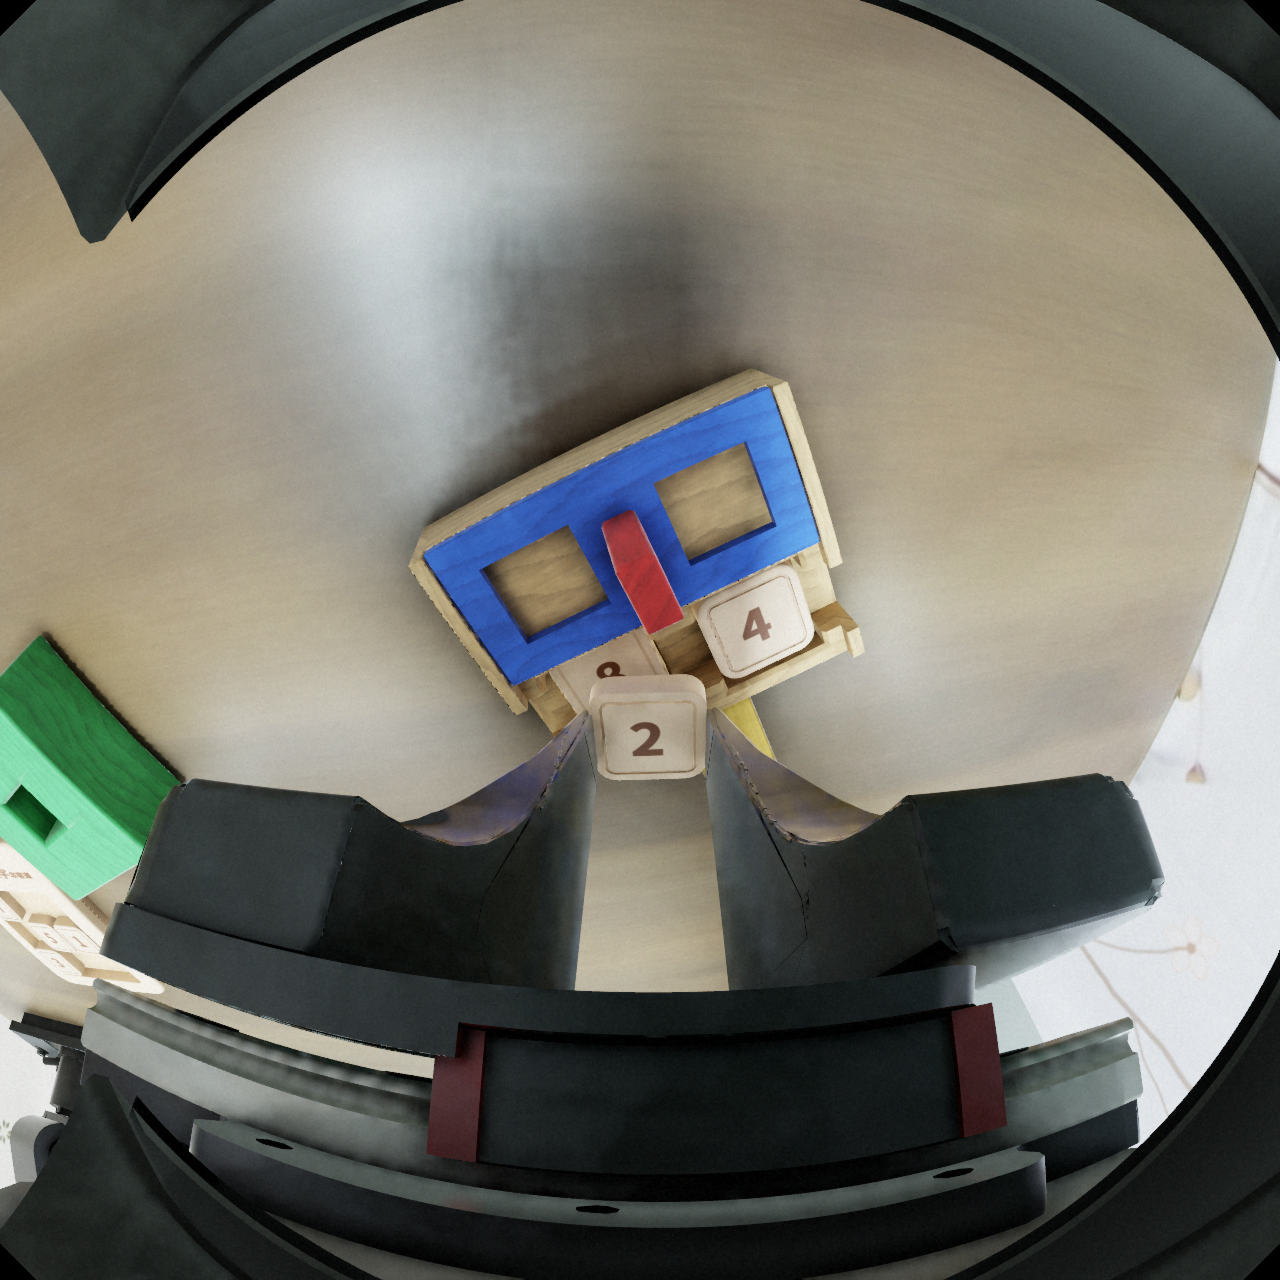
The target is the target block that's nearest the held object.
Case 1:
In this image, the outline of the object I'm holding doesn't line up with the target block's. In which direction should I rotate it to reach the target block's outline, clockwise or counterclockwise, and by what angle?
Counterclockwise, 20.9°.

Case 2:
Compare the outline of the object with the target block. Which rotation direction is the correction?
Counterclockwise

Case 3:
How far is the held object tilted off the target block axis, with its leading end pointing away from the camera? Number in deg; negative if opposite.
3.6

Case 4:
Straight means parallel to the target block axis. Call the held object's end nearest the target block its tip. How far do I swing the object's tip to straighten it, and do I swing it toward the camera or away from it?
3.6°, toward the camera
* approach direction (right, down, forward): [-0.17, -0.53, 0.83]
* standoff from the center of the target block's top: 16.1 mm

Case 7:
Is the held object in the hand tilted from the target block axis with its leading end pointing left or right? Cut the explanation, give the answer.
right

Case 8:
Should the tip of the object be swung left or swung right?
It should be swung left.
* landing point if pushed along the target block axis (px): (638, 683)
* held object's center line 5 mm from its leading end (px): (649, 732)

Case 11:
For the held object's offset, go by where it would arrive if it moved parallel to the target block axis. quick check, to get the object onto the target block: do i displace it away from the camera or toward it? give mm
toward the camera, 4.3 mm

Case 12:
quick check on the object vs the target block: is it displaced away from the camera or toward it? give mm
away from the camera, 4.3 mm
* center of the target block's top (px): (611, 677)
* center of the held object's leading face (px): (649, 720)

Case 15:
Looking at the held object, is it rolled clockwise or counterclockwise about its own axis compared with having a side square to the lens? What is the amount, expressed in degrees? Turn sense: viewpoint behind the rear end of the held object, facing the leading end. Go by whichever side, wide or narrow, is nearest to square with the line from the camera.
3.3° counterclockwise
